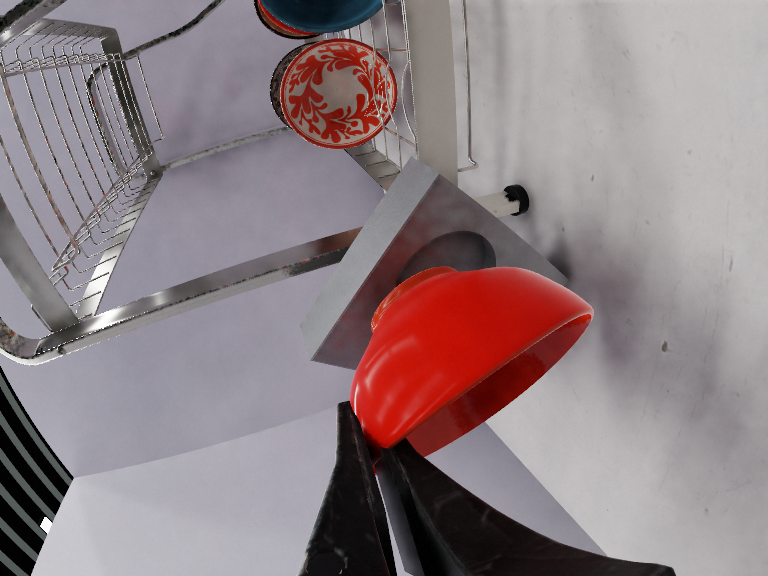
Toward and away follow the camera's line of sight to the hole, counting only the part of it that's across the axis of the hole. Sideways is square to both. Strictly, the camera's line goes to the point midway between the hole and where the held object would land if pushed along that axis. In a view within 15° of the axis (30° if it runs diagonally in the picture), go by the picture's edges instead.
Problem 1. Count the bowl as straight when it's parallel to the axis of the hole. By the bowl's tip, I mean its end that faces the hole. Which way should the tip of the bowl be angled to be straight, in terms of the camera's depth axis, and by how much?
Away from the camera, 16°
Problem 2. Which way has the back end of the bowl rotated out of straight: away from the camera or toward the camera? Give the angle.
Away from the camera, 16°
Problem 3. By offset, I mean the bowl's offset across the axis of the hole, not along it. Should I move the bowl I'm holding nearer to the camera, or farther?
I should move it farther.
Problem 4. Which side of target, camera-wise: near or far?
Near.
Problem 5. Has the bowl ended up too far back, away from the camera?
No
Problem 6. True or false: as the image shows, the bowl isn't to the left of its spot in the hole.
False
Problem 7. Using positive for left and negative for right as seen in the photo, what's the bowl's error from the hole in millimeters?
+18.5 mm
